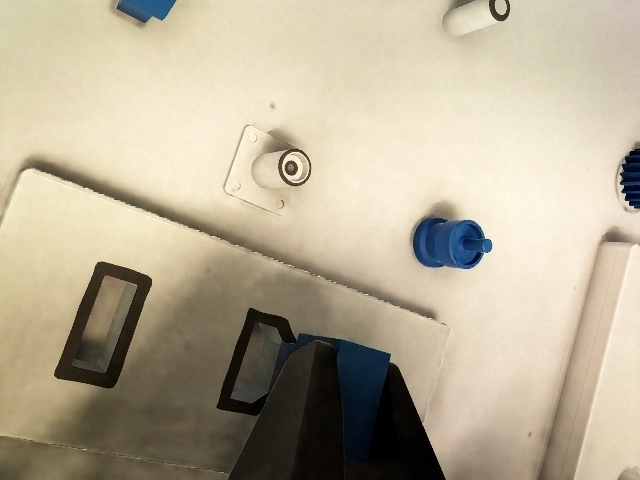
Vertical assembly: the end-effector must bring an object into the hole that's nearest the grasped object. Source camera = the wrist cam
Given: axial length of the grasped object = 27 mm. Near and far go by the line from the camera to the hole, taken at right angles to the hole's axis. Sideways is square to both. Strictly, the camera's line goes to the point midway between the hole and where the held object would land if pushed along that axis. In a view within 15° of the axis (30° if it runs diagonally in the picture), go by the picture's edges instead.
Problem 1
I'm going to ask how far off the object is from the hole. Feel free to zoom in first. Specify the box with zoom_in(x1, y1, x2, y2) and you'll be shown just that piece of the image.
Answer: zoom_in(230, 270, 440, 480)
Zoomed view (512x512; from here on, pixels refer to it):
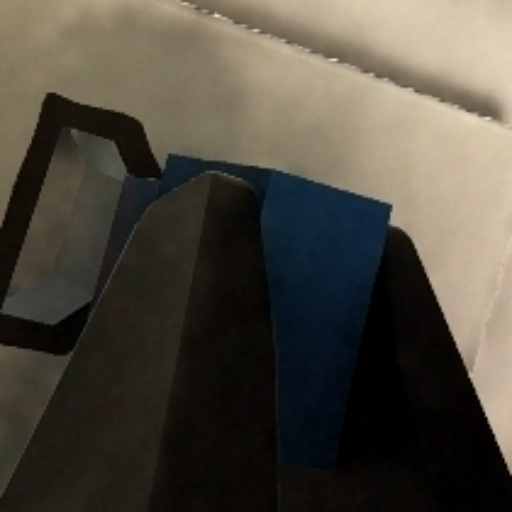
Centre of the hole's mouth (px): (75, 231)
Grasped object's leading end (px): (139, 271)
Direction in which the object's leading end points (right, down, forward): [-0.51, 0.06, 0.86]
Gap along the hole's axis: 9.0 mm
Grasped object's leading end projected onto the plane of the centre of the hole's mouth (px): (95, 249)
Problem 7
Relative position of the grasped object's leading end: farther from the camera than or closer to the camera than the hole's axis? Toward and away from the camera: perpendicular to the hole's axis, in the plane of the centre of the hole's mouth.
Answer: Farther
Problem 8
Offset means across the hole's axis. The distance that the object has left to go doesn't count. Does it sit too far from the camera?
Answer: Yes.
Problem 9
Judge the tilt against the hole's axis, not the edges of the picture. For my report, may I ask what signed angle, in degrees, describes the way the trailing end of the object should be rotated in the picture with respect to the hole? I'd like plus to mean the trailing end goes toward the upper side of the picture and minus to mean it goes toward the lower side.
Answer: -5°
